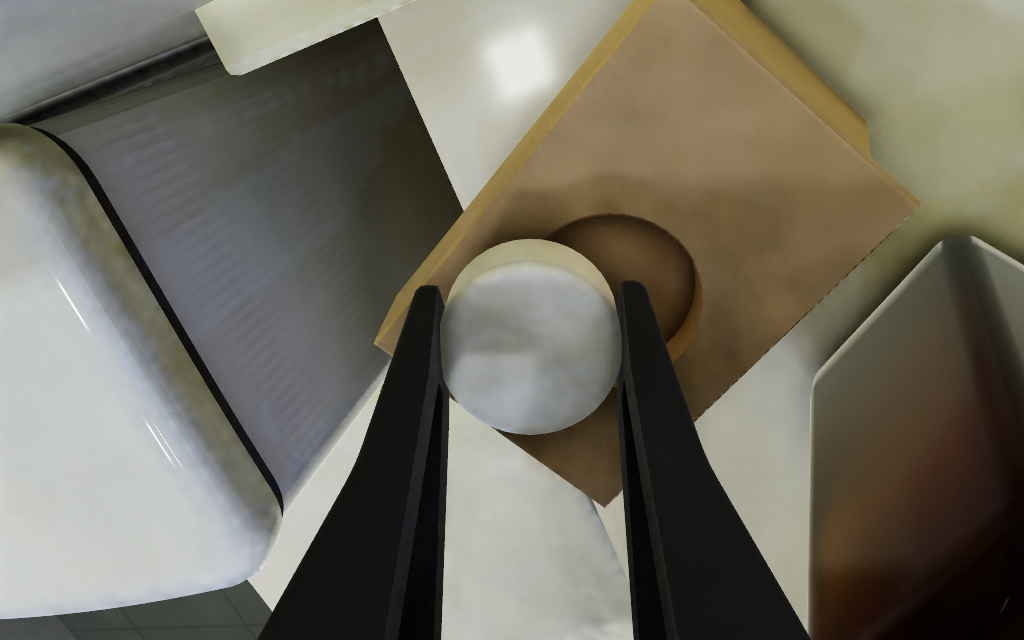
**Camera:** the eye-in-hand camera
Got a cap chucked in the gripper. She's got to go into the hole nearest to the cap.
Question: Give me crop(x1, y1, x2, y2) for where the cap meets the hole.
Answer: crop(260, 40, 790, 570)
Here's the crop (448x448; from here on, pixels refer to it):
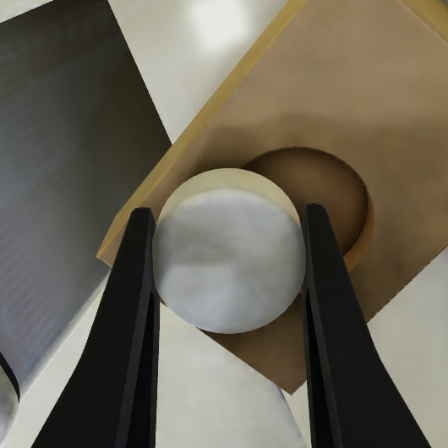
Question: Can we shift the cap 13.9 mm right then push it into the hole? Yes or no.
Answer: No. Tilt the cap's back end 5° away from the camera, pivoting on its leading end. Then make that move, and push it straight in.
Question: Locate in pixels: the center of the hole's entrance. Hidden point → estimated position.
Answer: (294, 223)
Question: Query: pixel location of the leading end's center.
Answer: (228, 239)
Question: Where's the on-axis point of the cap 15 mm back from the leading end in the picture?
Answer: (227, 264)
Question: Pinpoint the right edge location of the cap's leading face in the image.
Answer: (302, 236)
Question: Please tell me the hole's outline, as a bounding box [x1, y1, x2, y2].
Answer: [215, 147, 374, 293]
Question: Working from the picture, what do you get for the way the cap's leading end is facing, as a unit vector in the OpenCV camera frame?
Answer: [0.04, -0.31, 0.95]
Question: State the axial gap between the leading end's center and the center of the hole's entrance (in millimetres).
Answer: 6.4 mm
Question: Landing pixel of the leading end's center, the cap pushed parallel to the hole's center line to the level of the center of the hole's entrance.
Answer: (229, 227)
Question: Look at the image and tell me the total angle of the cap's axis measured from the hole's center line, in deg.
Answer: 5°
